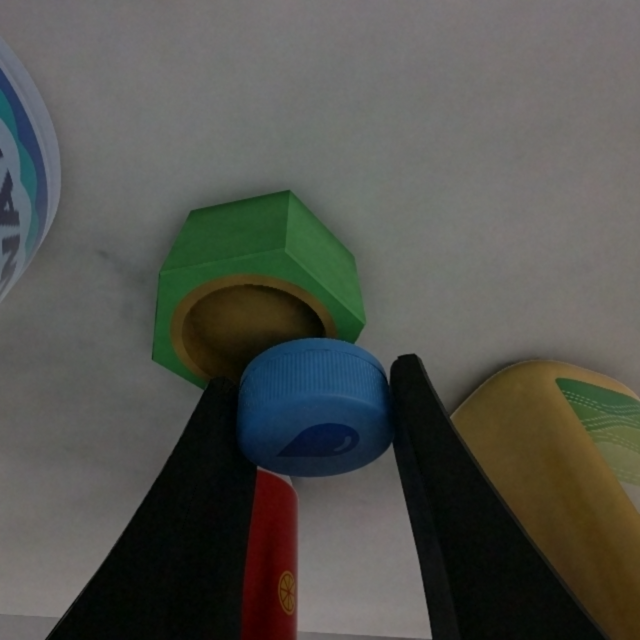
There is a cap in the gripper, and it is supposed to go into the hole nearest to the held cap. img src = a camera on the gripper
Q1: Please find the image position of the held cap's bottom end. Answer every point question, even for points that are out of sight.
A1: (314, 388)
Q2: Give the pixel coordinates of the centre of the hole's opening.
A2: (255, 343)
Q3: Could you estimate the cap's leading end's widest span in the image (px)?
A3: 146
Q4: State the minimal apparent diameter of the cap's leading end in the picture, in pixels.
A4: 91
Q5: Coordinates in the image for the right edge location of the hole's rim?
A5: (326, 346)
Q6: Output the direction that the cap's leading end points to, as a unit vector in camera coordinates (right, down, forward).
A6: [-0.05, -0.68, 0.73]
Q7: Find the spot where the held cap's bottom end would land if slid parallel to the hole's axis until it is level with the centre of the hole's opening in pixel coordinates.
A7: (313, 358)
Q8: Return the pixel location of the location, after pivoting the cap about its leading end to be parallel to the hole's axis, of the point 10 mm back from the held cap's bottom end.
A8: (314, 427)
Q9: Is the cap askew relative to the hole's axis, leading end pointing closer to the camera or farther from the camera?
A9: Closer
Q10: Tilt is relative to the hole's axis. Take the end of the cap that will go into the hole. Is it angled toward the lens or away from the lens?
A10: Toward the lens
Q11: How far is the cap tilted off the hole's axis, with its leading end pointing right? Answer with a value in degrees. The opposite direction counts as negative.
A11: -1
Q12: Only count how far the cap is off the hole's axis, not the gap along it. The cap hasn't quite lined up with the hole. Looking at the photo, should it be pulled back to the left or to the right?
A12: It should be pulled back to the left.
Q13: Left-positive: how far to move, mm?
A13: 13.4 mm
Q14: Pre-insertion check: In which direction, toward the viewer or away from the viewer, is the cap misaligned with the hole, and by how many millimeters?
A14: Away from the viewer, 3.9 mm
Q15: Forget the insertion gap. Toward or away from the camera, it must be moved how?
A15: Toward the camera
